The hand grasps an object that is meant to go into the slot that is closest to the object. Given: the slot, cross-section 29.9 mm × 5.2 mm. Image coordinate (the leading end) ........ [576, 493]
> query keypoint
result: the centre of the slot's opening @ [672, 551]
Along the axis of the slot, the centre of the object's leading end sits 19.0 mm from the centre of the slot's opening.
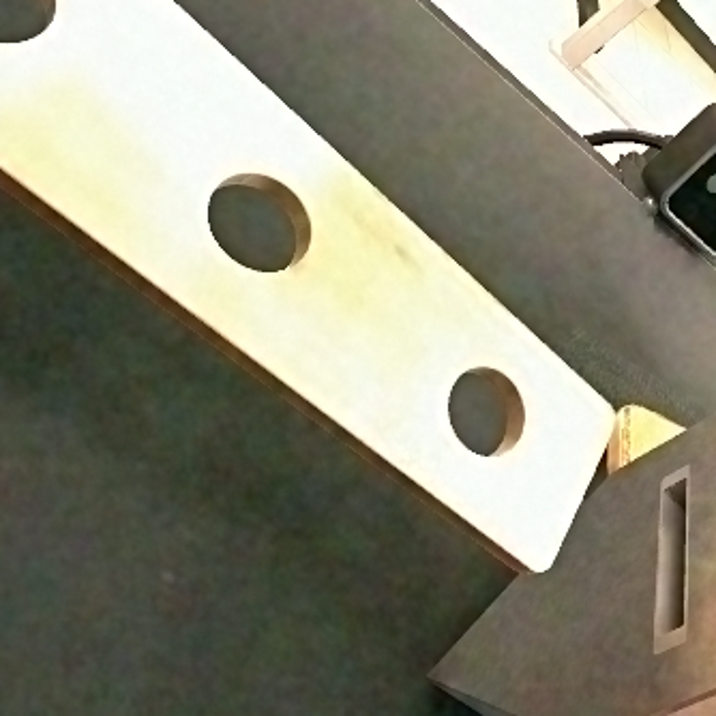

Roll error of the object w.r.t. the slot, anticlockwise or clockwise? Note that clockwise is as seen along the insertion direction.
clockwise
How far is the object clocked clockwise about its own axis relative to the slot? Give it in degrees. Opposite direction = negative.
23
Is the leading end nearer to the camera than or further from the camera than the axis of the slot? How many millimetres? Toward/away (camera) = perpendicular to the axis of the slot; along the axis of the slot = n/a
further, 1.6 mm
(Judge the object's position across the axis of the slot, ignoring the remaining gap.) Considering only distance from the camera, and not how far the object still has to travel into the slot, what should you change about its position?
Move it closer to the camera
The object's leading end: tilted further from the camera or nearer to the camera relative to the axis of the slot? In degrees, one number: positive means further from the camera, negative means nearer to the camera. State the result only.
1
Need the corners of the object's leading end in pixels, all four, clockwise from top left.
[601, 420], [621, 415], [547, 577], [528, 578]
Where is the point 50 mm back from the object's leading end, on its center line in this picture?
[307, 269]
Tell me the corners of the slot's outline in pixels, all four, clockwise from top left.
[663, 489], [686, 476], [684, 625], [656, 638]
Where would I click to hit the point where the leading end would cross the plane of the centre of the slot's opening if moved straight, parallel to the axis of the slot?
[657, 561]
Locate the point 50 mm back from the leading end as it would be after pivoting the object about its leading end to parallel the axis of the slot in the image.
[306, 268]
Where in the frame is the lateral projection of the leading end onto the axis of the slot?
[592, 483]
